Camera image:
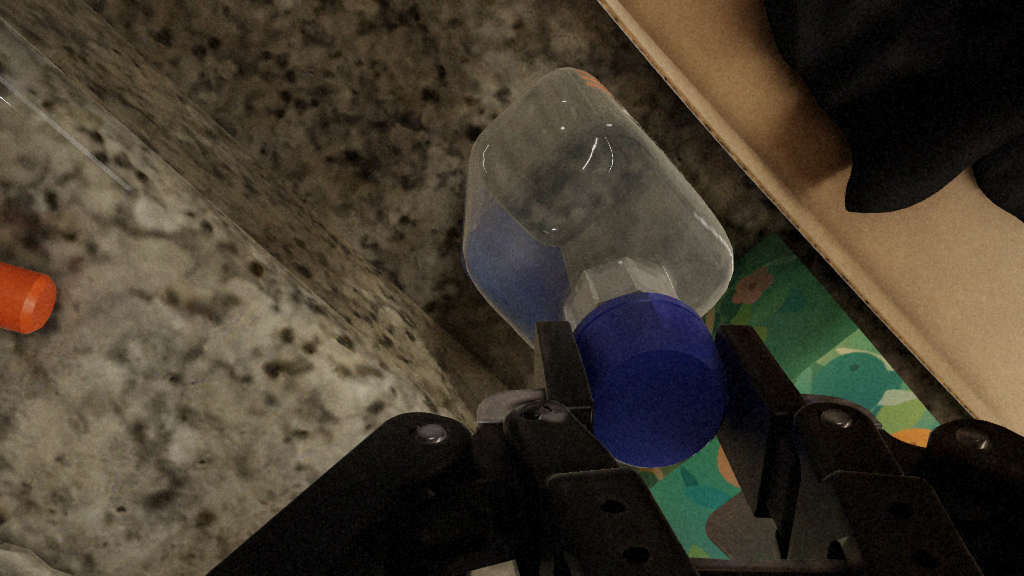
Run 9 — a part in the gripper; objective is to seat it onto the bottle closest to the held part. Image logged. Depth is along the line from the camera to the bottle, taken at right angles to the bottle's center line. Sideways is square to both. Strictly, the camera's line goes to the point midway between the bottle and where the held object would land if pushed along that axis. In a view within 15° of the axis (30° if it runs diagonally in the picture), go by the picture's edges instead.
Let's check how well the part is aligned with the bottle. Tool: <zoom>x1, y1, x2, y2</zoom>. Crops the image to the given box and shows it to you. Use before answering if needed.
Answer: <zoom>530, 250, 760, 480</zoom>
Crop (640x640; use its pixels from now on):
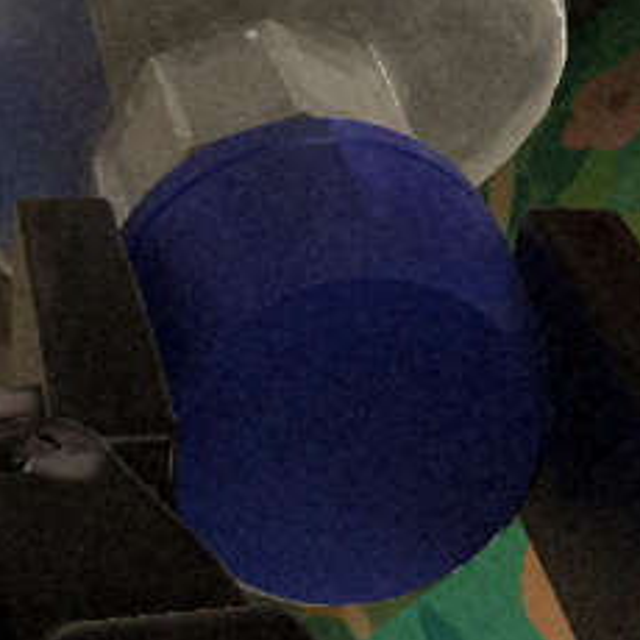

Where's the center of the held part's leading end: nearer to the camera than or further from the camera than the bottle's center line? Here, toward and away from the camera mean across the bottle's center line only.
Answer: further
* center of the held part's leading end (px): [300, 306]
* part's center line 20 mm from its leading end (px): [352, 434]
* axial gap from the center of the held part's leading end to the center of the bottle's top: 2 mm
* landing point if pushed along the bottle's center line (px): [295, 294]
